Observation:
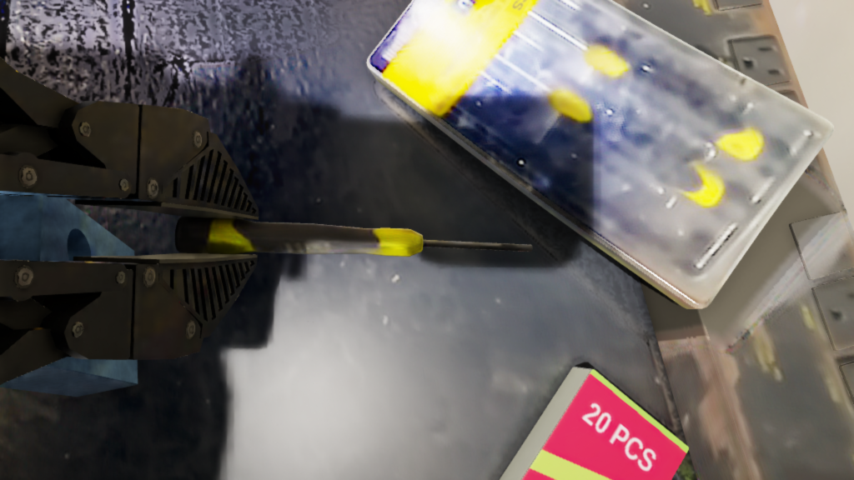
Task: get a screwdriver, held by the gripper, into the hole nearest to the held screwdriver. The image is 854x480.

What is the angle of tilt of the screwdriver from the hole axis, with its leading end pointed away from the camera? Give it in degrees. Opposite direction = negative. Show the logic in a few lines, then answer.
If it were straight, the screwdriver would be seen about 74° from end-on
It's seen about 73° from end-on
Its tail end leans 74 - 73 = 1° nearer to the camera, so its leading end points further from the camera
Answer: +1

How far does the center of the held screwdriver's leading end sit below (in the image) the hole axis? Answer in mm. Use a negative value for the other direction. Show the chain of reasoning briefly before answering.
Leading end at (180, 234), hole at (79, 251)
Gap along the axis ≈ 36.4 mm
Pushed straight in, it lands at (78, 250)
Its miss has a component of 1.3 px toward the top of the picture
Scale that way ≈ 2.66 px/mm
Offset = 1.3 / 2.66 = 0.5 mm
Answer: -0.5

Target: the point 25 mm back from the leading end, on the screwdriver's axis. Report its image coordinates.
(247, 237)

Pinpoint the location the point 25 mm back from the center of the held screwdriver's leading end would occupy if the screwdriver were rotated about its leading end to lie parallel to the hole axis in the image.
(246, 223)

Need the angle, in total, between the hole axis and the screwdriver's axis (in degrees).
12°
